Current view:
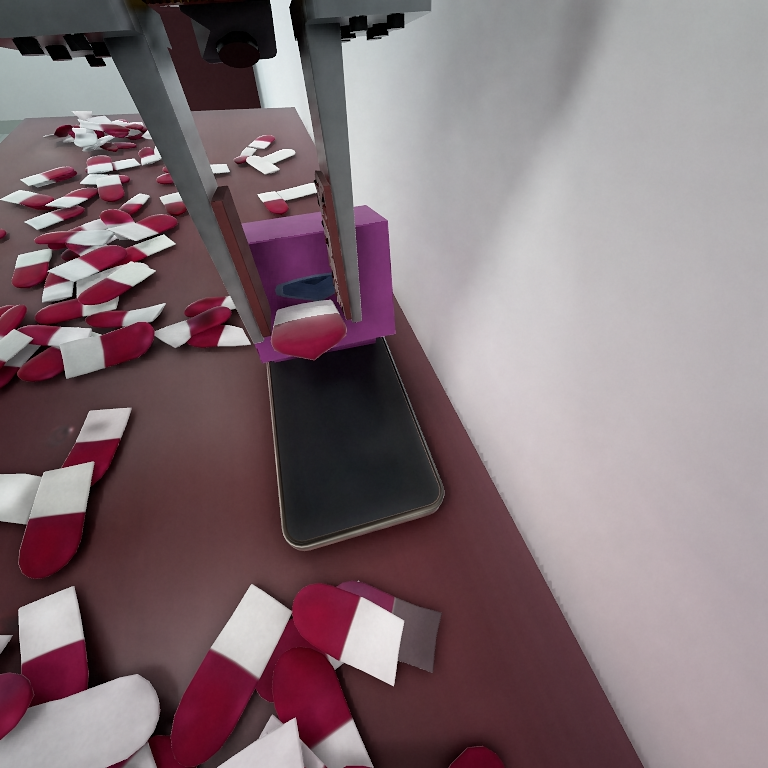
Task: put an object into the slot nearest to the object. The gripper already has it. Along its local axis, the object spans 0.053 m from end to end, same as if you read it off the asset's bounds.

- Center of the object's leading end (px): (305, 308)
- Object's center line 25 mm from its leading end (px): (308, 325)
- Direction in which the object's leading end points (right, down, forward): [-0.25, -0.44, 0.86]
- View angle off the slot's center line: 21°
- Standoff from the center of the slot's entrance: 0.0030 m
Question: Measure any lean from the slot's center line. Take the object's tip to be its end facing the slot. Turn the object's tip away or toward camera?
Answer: toward
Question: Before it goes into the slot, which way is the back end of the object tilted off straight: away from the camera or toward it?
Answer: The back end is tilted 11° toward the camera.
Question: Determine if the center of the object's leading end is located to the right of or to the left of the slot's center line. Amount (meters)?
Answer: 0.0073 m left
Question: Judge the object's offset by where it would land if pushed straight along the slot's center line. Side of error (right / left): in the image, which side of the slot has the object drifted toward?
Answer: Left
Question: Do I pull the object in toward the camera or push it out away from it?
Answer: Pull it in toward the camera, 6.3 mm.
